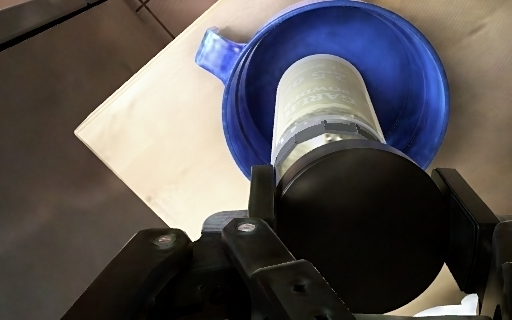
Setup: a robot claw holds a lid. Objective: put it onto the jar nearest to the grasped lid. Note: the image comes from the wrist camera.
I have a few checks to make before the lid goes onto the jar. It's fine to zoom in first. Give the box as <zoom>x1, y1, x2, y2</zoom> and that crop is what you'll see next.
<zoom>202, 10, 512, 320</zoom>
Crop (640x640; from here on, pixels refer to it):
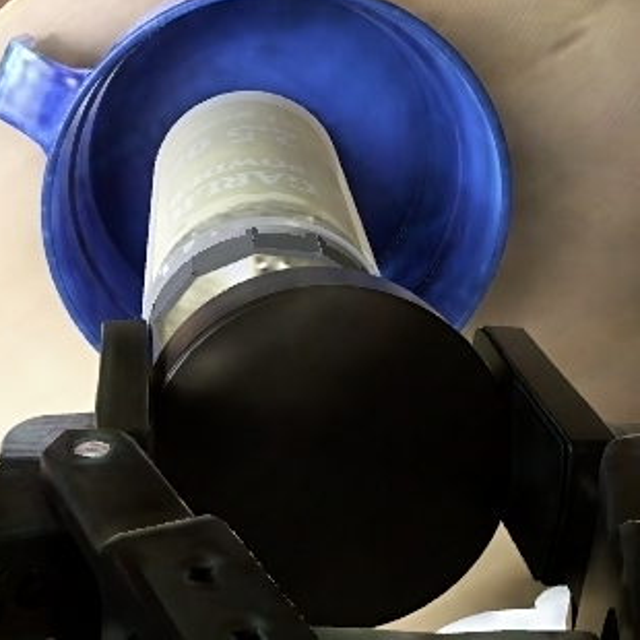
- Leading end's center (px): (312, 434)
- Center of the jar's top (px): (270, 361)
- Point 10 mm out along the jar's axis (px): (275, 388)
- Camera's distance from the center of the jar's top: 20.4 cm
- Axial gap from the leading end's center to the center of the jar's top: 39.6 mm
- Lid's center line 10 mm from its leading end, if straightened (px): (320, 471)
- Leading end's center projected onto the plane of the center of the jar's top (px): (287, 319)

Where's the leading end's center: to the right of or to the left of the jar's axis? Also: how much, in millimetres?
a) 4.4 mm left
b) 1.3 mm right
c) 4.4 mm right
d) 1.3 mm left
c

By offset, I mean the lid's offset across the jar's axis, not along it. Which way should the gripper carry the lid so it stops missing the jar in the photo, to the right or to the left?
It should carry it to the left.

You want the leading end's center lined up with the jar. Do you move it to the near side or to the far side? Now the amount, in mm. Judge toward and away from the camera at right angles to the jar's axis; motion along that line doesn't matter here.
7.9 mm to the far side

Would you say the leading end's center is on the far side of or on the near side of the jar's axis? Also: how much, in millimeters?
7.9 mm to the near side

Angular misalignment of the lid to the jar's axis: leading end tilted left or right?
Left

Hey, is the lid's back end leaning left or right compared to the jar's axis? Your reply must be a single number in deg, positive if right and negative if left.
6

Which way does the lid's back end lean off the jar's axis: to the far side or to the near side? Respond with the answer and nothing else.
Near side

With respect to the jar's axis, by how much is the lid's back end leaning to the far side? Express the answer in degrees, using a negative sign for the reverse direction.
-11
